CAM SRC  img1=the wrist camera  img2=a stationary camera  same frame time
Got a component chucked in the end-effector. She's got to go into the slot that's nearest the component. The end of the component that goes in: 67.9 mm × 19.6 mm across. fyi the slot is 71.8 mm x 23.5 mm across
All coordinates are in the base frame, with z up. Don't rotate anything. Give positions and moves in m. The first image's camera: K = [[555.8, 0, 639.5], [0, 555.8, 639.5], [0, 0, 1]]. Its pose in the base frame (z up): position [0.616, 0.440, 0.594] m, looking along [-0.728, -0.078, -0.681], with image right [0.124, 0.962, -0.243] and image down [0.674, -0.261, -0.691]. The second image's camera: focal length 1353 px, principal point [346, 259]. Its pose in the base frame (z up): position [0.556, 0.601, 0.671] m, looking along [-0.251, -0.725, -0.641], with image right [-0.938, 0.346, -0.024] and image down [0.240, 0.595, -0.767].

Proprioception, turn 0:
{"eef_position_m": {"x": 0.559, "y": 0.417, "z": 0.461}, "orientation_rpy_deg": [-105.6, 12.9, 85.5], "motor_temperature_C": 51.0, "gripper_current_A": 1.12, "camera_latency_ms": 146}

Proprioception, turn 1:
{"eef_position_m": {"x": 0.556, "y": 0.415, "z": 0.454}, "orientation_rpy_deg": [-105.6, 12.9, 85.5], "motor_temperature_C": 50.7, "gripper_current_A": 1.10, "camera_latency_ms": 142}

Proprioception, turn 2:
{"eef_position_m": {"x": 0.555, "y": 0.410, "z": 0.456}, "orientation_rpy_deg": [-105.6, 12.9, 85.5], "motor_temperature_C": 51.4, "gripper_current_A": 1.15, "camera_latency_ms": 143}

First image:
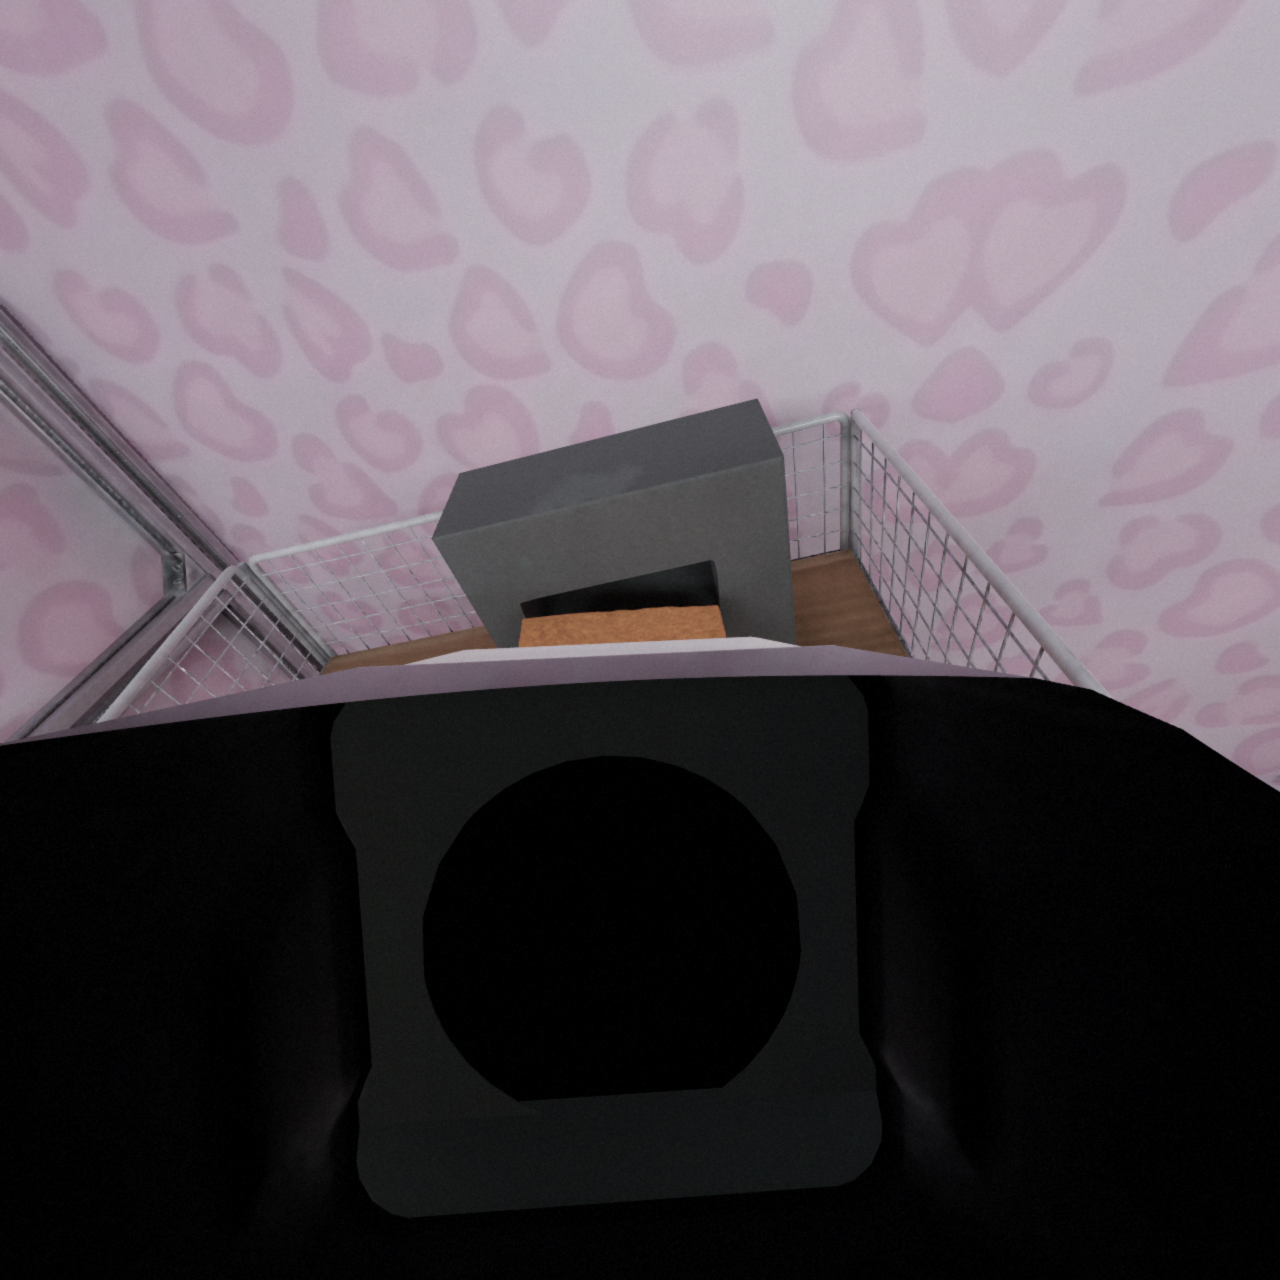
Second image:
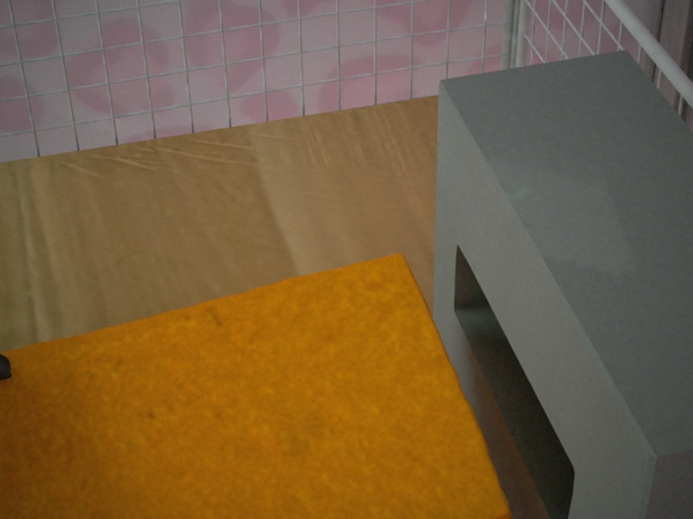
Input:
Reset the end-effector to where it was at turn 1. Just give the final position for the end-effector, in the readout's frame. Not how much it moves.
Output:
{"x": 0.556, "y": 0.415, "z": 0.454}
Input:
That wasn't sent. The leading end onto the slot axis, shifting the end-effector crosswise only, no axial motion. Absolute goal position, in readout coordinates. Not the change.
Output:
{"x": 0.555, "y": 0.410, "z": 0.456}
